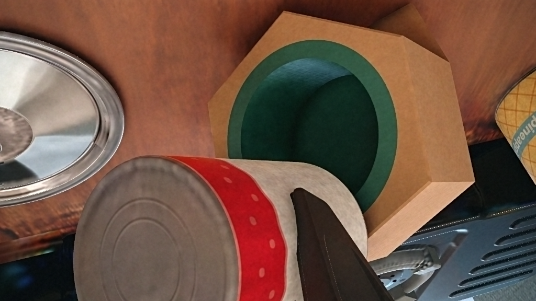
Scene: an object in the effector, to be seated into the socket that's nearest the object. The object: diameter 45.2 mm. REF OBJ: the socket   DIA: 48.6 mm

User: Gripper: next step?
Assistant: Shift the object 30.5 mm toward the top of the picture. Then push it straight in.
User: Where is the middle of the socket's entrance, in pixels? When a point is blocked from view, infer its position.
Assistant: (304, 137)
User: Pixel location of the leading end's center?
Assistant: (297, 239)
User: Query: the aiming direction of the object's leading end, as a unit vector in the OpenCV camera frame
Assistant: [0.55, 0.04, 0.83]
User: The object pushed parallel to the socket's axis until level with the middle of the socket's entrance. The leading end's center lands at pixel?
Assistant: (308, 237)
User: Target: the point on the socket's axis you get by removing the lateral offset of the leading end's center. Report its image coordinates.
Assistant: (293, 135)
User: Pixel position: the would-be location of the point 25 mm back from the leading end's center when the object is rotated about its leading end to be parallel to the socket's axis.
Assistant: (246, 248)
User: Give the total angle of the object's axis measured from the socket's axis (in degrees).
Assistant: 1
